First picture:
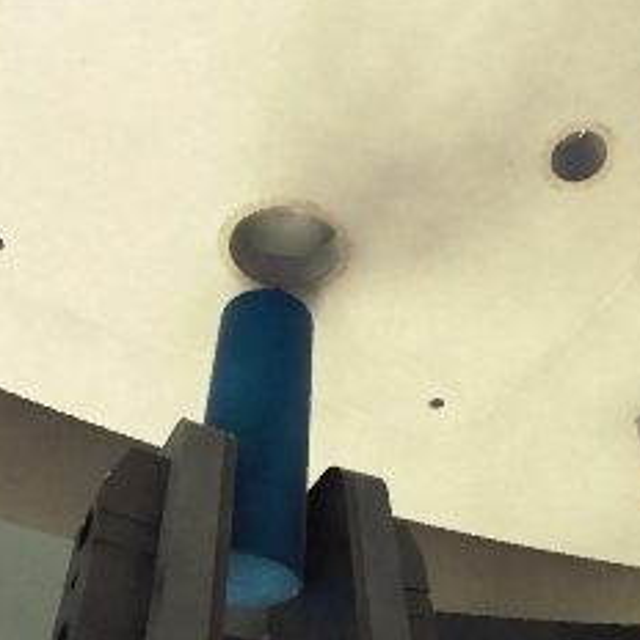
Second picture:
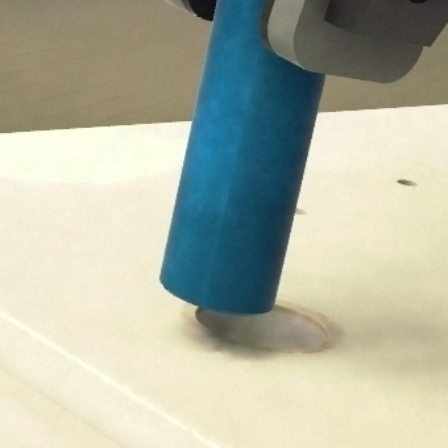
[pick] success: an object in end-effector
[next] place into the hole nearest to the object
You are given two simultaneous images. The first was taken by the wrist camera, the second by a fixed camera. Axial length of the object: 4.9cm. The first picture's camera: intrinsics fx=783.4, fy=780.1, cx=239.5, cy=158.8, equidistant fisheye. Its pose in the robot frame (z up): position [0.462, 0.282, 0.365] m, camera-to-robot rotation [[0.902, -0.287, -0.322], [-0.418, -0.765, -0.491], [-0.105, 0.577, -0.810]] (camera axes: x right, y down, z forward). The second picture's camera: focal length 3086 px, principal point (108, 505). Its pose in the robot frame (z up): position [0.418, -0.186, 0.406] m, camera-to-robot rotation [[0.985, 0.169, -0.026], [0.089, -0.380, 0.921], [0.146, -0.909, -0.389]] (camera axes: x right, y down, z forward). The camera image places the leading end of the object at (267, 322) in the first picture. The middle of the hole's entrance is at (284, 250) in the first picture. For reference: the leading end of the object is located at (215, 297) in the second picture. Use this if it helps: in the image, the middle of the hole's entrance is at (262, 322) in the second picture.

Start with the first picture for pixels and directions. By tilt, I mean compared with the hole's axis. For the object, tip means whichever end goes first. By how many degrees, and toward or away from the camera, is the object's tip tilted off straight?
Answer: 4 degrees, away from the camera.
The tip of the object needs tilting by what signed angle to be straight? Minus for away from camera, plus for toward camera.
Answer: +4°
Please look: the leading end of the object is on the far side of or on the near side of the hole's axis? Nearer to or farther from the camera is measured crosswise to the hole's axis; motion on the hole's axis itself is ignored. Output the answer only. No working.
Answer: Far side
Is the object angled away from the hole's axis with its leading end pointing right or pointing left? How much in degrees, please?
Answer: Left, 1°
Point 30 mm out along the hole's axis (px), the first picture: (270, 396)
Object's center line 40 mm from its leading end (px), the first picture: (247, 523)
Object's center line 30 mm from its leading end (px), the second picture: (264, 73)
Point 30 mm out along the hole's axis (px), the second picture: (300, 107)
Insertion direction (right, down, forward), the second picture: [-0.15, 0.91, 0.39]
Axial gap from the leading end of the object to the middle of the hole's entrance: 5.7 mm
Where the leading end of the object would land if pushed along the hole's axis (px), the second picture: (208, 338)
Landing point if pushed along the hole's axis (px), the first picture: (269, 298)
